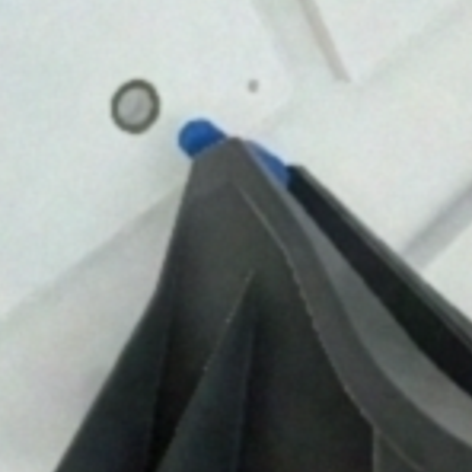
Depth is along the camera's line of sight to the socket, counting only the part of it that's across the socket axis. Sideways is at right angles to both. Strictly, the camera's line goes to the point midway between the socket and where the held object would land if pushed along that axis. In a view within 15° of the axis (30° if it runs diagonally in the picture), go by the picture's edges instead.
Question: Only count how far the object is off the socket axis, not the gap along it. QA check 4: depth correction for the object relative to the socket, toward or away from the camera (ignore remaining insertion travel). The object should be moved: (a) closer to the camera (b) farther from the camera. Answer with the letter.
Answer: a
